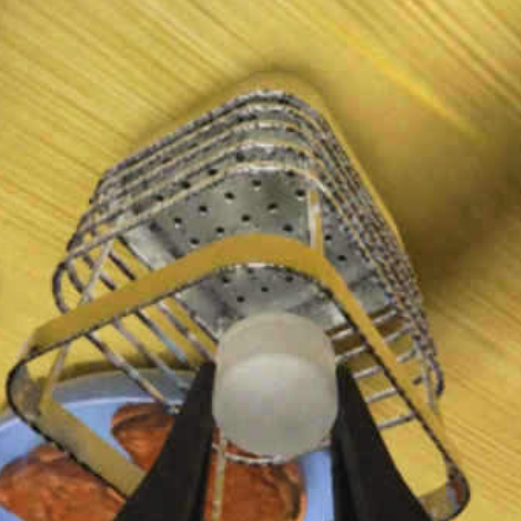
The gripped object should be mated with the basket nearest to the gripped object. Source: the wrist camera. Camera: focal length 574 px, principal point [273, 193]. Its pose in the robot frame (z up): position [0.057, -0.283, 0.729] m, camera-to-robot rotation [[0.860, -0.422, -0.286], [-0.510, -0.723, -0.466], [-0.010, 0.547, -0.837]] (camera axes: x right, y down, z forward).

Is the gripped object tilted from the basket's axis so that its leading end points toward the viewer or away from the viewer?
Away
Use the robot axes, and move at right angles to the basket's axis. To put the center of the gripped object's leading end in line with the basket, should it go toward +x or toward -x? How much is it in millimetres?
4.2 mm -x
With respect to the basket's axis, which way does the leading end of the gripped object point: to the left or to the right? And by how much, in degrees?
0 degrees
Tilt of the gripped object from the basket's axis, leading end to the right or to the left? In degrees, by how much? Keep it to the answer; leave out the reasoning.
0 degrees
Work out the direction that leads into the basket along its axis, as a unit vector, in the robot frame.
[0.00, 0.00, -1.00]
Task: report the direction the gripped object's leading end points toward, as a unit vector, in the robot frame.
[-0.12, -0.18, -0.98]
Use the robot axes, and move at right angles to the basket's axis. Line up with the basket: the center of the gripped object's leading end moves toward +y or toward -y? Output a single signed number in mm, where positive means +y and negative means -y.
1.1
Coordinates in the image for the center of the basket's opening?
[260, 347]
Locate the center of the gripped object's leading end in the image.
[275, 362]
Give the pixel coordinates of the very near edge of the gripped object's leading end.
[276, 310]
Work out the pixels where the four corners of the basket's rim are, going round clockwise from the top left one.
[31, 281], [289, 149], [455, 403], [241, 474]
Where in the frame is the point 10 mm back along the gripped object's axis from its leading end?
[275, 387]
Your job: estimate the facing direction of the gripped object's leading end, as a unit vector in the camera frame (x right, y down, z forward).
[0.00, -0.35, 0.94]
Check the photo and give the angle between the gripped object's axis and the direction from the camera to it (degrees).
37
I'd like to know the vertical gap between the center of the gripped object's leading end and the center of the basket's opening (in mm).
6.2
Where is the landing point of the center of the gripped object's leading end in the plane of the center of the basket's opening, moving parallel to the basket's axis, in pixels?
[275, 344]
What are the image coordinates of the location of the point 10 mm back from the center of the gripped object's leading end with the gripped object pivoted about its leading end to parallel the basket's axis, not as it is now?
[274, 394]
